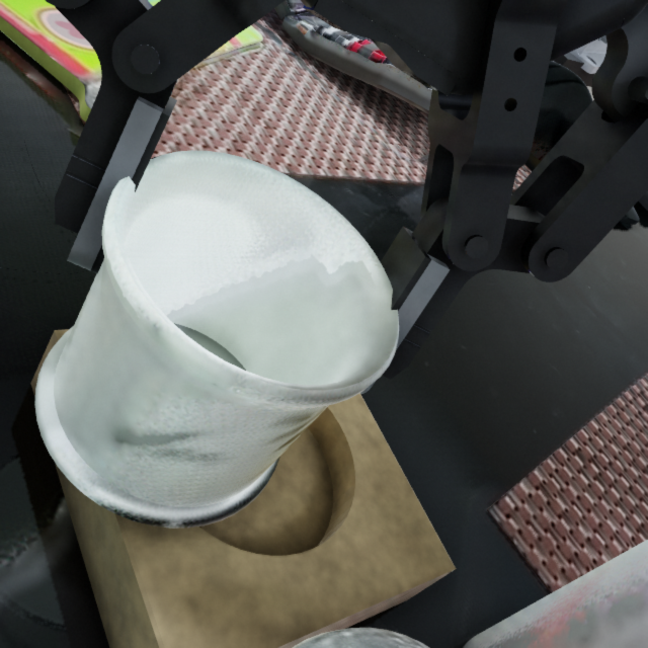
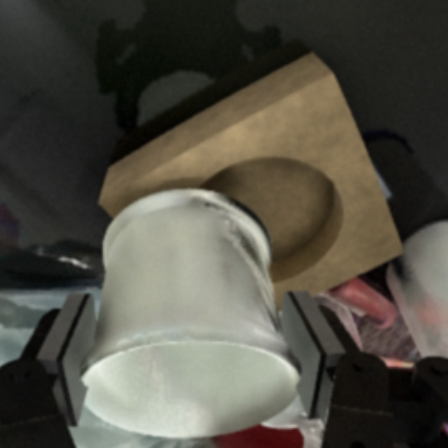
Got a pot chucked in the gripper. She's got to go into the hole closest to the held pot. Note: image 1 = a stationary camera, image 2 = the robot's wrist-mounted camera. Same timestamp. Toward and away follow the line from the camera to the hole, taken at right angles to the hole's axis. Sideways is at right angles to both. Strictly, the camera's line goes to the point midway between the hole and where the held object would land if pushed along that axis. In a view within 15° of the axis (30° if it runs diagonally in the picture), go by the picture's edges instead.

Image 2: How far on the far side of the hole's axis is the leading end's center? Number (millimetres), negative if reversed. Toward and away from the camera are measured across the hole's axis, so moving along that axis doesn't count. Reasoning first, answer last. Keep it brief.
Image 2: leading end at (187, 254), hole at (263, 229)
Image 1: leading end at (165, 413), hole at (258, 445)
Let g be the gap along the axis, d the offset away from image 2's camera, and s the offset to the right in image 2
s ≈ -30.7 mm
In image 2 it looks 2.7 mm out along the axis: 0.65 g + 0.75 d + 0.11 s = 2.7
In image 1 it looks -9.7 mm out along the axis: 0.66 g - 0.61 d + 0.43 s = -9.7
Solving: g = 7.1 mm, d = 1.9 mm
Answer: 1.9

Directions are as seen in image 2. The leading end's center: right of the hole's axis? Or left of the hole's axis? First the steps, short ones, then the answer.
Leading end at (187, 254), hole at (263, 229)
Gap along the axis ≈ 7.1 mm
Pushed straight in, it lands at (187, 242)
Its miss has a component of 77.5 px left
Scale that way ≈ 2.53 px/mm
Offset = 77.5 / 2.53 = 30.6 mm
Answer: Left

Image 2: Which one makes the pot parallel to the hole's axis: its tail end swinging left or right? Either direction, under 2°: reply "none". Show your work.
Leading end at (187, 254)
50 mm back along its center line: (189, 368)
If it were straight, that would be at (190, 365)
The difference has a component of 2.2 px left
At about 3.28 px/mm, that's 2.2 / 3.28 = 0.7 mm
Its tail end leans asin(0.7 / 50) = 1° that way, so its leading end points right
Answer: none

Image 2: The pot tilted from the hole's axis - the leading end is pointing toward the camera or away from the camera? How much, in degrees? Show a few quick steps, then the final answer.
If it were straight, the pot would be seen about 43° from end-on
It's seen about 45° from end-on
Its tail end leans 45 - 43 = 2° away from the camera, so its leading end points toward the camera
Answer: 2° toward

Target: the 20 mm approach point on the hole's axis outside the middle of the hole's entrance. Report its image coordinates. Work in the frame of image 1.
(291, 408)

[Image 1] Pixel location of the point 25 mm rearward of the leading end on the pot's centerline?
(202, 359)

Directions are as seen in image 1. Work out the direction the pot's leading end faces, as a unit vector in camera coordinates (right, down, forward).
[-0.50, 0.59, 0.63]

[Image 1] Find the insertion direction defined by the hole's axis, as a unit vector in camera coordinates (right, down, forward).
[-0.51, 0.61, 0.61]

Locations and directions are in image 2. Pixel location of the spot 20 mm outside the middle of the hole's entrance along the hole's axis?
(272, 264)

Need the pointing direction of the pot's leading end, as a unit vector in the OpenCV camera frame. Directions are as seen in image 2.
[-0.08, -0.60, 0.80]

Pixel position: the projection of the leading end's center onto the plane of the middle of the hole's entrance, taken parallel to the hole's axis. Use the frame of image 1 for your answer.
(155, 427)
